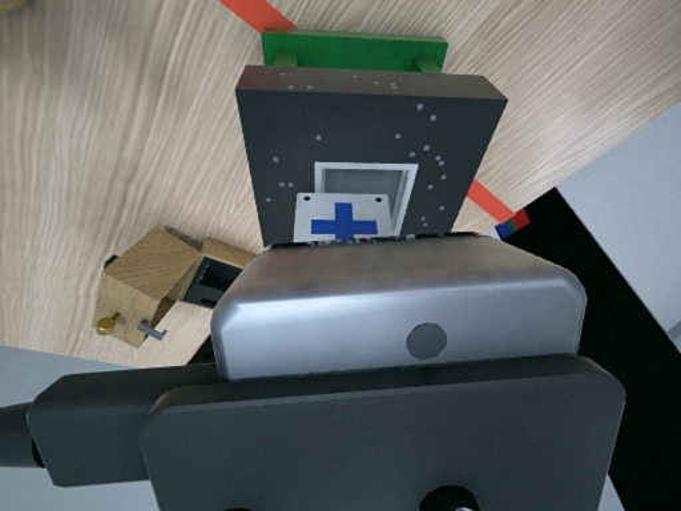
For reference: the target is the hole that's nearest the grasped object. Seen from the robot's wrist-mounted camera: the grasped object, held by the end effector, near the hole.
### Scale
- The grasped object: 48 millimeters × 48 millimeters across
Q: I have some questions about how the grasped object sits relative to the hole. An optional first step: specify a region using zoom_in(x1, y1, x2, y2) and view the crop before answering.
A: zoom_in(220, 110, 460, 350)
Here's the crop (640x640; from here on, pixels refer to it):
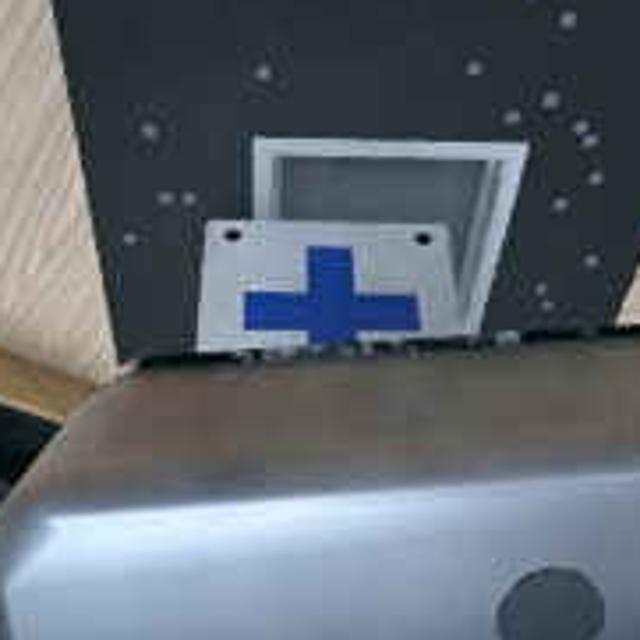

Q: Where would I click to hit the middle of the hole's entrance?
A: (378, 252)

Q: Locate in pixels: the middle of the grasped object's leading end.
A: (322, 296)

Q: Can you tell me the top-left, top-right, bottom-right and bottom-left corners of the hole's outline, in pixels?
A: (272, 155), (506, 160), (463, 330), (270, 329)

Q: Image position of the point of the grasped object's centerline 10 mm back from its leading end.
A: (323, 332)

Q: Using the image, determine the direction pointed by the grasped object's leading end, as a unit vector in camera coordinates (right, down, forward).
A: [-0.02, -0.83, 0.56]

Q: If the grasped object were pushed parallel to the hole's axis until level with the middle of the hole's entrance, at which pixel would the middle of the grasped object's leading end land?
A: (318, 254)

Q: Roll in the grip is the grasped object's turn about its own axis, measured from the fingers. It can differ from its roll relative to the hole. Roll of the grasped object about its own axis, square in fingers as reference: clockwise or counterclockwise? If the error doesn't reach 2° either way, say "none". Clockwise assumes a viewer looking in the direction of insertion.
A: none

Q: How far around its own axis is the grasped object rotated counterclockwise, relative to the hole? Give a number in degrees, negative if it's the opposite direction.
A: 1

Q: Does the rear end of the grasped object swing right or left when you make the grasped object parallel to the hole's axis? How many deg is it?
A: 3° right

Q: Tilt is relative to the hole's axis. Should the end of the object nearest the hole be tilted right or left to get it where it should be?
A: left

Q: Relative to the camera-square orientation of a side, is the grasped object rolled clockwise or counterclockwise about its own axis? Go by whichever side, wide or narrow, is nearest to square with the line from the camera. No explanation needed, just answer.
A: clockwise

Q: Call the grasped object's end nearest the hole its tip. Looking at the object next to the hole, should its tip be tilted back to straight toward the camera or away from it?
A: Its tip should be tilted back away from the camera.

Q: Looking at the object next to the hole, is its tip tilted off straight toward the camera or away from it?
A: Its tip is tilted off toward the camera.
